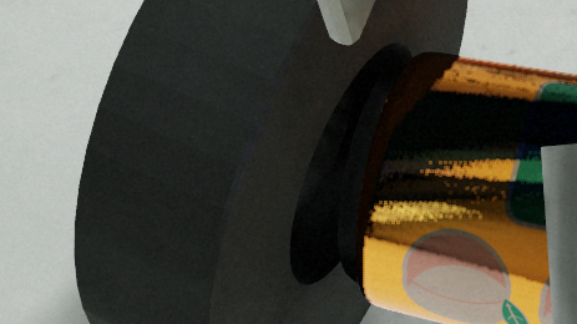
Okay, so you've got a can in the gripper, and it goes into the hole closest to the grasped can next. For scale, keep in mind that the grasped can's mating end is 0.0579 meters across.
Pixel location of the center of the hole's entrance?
x=355, y=166
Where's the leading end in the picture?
x=374, y=173
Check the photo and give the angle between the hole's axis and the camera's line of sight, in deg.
73
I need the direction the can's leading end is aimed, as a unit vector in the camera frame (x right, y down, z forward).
[-0.91, -0.21, 0.35]
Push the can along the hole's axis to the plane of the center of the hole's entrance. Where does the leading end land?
x=357, y=166
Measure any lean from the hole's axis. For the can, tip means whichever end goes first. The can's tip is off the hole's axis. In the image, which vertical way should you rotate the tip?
Up
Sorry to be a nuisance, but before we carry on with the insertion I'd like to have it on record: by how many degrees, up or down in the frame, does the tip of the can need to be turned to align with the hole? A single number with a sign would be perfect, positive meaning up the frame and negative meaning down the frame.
+10°
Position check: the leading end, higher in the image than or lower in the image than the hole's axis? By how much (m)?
0.0001 m higher
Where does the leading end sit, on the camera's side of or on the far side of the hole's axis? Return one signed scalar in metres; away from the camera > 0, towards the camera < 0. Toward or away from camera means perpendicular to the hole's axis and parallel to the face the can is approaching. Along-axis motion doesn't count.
0.0011
